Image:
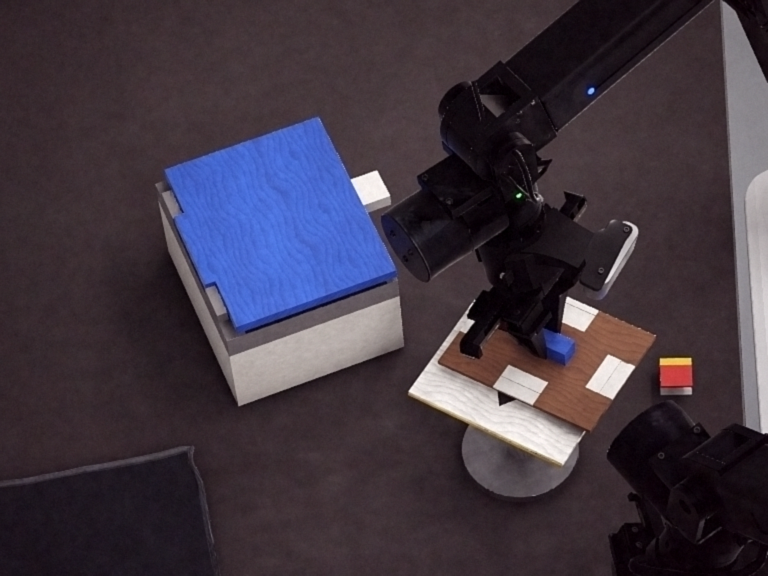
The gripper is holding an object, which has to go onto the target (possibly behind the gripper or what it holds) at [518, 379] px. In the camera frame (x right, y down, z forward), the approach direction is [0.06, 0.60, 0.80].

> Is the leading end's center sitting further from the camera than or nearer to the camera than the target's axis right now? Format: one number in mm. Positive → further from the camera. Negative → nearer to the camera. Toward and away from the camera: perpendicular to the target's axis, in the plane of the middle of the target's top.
23
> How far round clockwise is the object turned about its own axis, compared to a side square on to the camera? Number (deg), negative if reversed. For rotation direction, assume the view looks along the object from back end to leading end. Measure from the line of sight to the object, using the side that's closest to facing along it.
34
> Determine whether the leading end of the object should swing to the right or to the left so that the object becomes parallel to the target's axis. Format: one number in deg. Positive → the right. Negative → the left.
-1
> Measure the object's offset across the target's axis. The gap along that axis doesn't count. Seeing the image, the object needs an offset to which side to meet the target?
The left
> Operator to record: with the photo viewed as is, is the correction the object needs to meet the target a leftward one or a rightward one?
Leftward
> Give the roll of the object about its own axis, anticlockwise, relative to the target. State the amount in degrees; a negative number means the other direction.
-1
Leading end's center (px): (546, 351)
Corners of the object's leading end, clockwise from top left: (505, 272), (656, 338), (590, 433), (437, 363)
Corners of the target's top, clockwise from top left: (475, 297), (628, 366), (562, 464), (407, 391)
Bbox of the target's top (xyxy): [407, 297, 628, 464]
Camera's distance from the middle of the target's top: 225.8 cm
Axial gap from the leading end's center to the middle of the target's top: 4 mm
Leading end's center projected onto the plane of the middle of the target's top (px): (546, 354)
